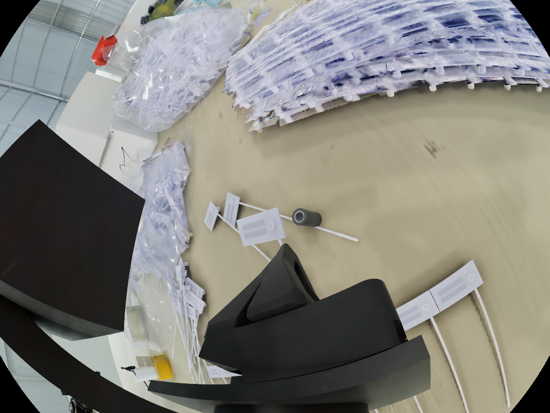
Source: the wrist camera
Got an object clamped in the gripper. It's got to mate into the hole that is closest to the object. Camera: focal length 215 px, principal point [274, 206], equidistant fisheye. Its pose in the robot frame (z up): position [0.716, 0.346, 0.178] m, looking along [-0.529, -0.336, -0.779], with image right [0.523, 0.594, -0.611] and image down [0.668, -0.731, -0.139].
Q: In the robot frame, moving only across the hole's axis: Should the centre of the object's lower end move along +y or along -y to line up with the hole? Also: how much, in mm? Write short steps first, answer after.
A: Move toward the bottom of the picture ≈ -6.5 mm, along [0.60, -0.80, 0.00]
Move to the far side ≈ 4.1 mm, along [-0.80, -0.60, 0.00]
y: -6.5 × -0.8 + 4.1 × -0.6 = 2.7 mm
So: +y, 2.7 mm
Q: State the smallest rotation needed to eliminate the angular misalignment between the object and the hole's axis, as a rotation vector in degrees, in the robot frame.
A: [-8, -12, 0]
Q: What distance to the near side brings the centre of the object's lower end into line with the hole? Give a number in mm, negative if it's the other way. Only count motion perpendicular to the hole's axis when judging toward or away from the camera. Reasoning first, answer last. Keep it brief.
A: Leading end at [280, 222], hole at [299, 216]
Gap along the axis ≈ 29.8 mm
Pushed straight in, it lands at [302, 225]
Its miss has a component of 4.3 px to the near side
Scale that way ≈ 1.05 px/mm
Offset = 4.3 / 1.05 = 4.1 mm
So: -4.1
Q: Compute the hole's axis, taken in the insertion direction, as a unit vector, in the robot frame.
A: [0.00, 0.00, -1.00]
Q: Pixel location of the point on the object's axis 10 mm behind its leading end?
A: [272, 224]
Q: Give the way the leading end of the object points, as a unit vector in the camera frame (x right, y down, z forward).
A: [0.56, -0.10, 0.82]
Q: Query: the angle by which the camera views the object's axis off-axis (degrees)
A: 35 degrees
